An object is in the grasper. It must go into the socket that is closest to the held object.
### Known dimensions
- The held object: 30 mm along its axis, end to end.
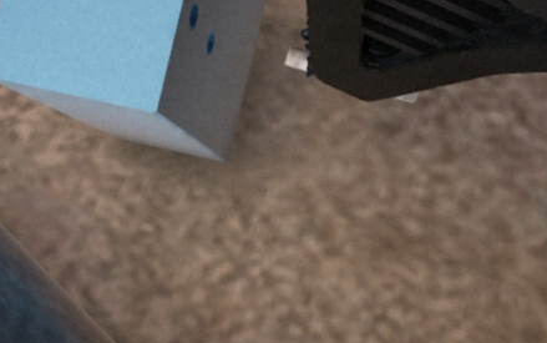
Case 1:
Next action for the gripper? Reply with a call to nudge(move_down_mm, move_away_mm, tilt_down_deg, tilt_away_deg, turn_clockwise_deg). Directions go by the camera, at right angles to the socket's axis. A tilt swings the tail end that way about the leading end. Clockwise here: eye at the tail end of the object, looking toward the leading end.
nudge(0.8, -2.1, -5, -7, 0)

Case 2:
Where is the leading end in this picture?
(286, 54)

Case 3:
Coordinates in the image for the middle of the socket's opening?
(210, 43)

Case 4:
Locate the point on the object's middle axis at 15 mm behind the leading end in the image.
(352, 74)

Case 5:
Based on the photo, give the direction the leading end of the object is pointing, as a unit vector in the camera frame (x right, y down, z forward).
[-0.96, -0.29, 0.00]

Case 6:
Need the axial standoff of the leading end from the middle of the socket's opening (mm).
16.8

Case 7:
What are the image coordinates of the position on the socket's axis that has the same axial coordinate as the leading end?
(284, 58)

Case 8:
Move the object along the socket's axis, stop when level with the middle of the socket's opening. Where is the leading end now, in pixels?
(213, 40)

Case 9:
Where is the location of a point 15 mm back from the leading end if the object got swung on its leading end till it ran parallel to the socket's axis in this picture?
(354, 67)
